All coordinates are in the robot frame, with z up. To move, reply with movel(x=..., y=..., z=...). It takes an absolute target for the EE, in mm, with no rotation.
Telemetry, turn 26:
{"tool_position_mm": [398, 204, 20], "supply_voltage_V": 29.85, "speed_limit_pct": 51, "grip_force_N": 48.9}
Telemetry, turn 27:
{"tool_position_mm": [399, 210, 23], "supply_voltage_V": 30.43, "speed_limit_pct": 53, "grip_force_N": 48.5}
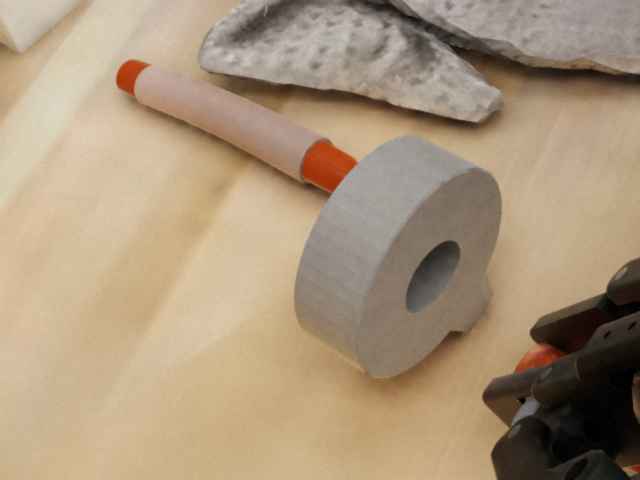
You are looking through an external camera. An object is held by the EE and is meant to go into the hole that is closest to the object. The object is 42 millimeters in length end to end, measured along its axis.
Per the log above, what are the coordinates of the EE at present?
[399, 210, 23]
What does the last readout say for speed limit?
53%
